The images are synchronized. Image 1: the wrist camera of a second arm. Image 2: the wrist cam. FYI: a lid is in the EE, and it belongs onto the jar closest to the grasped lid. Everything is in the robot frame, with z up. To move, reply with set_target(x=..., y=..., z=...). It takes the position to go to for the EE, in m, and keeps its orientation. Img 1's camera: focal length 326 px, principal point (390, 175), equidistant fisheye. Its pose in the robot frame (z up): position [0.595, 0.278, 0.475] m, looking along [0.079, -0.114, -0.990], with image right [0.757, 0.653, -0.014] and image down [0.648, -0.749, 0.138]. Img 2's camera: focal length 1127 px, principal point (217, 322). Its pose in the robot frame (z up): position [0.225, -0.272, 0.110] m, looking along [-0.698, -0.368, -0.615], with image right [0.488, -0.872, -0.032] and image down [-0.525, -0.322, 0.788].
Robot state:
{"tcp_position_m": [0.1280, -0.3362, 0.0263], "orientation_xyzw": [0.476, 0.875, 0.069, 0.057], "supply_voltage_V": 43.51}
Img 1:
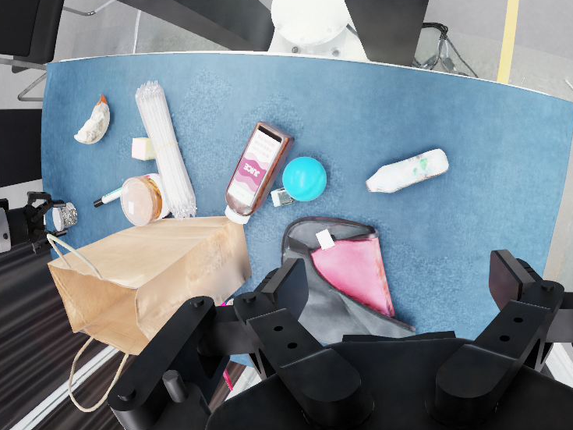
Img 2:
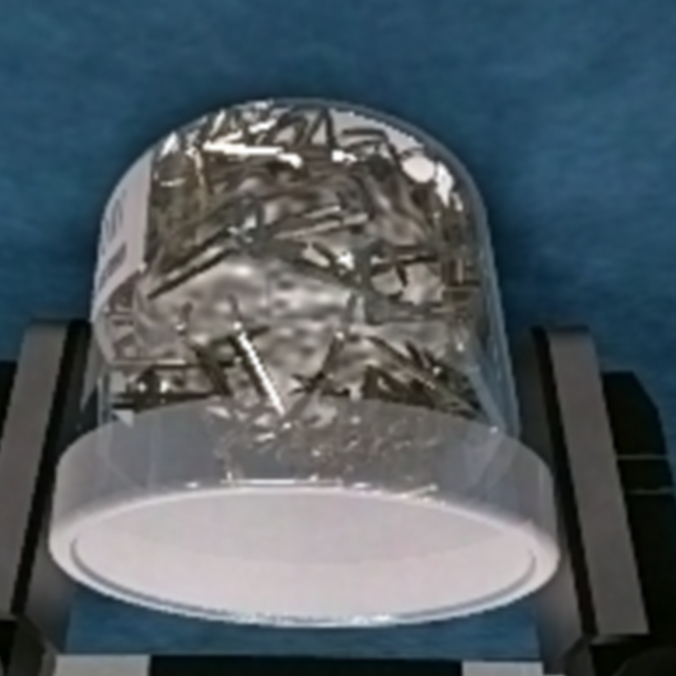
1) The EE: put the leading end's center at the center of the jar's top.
set_target(x=0.1255, y=-0.3373, z=0.0175)
